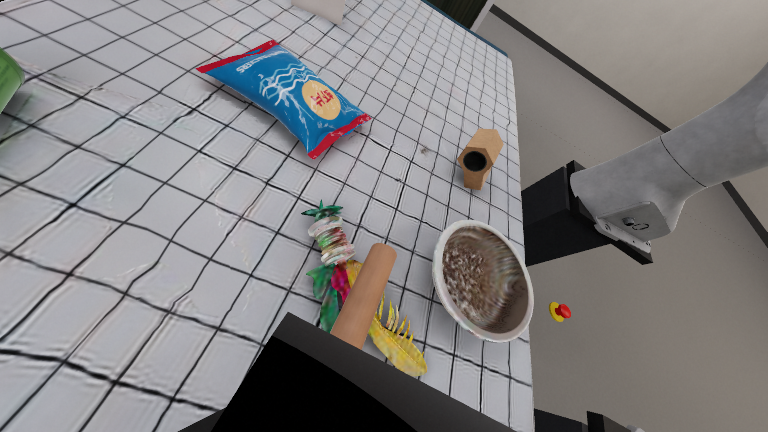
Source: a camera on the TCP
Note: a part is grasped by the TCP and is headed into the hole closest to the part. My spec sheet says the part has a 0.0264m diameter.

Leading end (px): (384, 251)
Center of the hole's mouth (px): (474, 161)
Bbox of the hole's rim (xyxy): [464, 152, 485, 170]
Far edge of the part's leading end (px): (381, 257)
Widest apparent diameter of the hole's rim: 22 px
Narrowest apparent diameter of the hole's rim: 18 px
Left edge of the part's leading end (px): (371, 245)
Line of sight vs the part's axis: 58 degrees
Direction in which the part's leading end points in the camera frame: [0.34, -0.69, 0.63]
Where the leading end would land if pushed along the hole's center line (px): (459, 146)
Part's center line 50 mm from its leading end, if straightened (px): (353, 294)

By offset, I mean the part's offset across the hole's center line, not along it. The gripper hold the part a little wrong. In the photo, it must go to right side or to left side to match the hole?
Right side

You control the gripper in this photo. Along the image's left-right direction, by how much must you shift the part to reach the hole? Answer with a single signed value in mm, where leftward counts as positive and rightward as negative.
-30.1 mm

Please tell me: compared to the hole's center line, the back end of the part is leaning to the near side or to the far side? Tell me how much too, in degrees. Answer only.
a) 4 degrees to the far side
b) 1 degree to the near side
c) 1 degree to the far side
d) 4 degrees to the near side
d

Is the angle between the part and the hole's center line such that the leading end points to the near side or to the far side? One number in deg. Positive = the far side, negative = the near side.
4

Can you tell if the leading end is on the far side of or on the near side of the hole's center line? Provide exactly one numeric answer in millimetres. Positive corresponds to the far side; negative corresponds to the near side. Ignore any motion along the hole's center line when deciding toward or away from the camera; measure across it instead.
-8.9

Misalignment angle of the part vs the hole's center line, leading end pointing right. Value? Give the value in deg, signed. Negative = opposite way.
-11

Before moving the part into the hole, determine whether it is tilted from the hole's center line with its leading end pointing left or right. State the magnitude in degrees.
Left, 11 degrees
